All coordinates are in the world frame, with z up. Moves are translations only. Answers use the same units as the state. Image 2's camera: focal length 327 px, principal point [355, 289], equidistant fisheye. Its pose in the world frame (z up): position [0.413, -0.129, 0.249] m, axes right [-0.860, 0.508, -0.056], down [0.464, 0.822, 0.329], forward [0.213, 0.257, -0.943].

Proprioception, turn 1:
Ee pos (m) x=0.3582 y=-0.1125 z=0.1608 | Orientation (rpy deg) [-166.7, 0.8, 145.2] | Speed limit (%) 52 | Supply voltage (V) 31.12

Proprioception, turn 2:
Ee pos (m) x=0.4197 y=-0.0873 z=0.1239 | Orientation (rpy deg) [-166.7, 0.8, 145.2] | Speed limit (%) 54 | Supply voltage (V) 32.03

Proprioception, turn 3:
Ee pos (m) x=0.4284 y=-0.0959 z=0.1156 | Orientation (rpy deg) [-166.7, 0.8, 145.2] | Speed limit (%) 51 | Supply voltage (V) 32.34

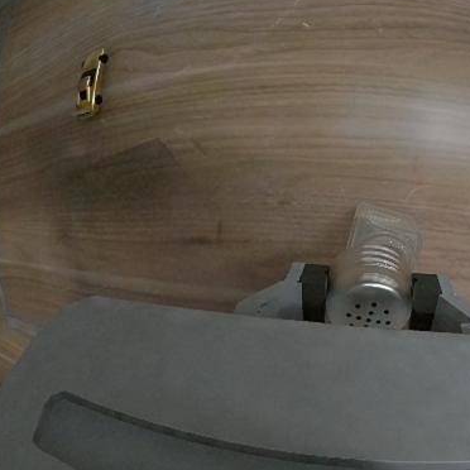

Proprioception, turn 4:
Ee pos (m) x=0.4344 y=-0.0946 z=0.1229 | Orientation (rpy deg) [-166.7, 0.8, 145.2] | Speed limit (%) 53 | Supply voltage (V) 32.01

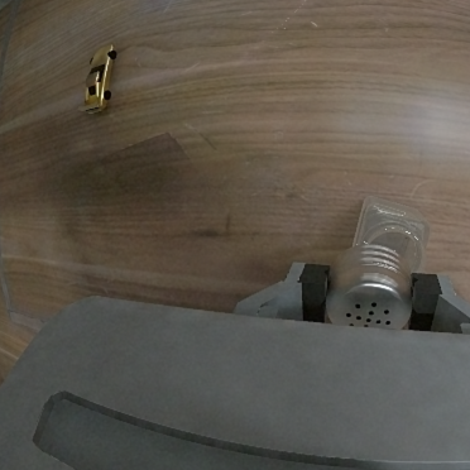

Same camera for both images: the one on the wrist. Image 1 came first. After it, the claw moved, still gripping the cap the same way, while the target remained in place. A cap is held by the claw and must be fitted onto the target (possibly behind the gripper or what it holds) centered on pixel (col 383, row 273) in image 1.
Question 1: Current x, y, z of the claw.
x=0.4344 y=-0.0946 z=0.1229
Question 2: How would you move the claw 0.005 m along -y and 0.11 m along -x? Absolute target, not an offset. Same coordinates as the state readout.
x=0.3244 y=-0.0996 z=0.1229
